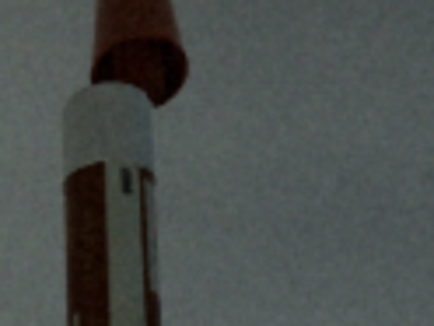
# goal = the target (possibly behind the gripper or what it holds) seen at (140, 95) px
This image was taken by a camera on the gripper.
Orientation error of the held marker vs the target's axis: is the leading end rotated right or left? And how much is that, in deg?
Right, 1 degree
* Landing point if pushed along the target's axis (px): (105, 101)
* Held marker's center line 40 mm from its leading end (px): (112, 299)
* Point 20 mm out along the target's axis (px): (147, 174)
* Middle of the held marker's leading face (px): (105, 110)
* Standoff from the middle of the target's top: 2.4 mm
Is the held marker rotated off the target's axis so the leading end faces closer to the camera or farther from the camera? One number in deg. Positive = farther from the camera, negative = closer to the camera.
-11
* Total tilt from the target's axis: 11 degrees
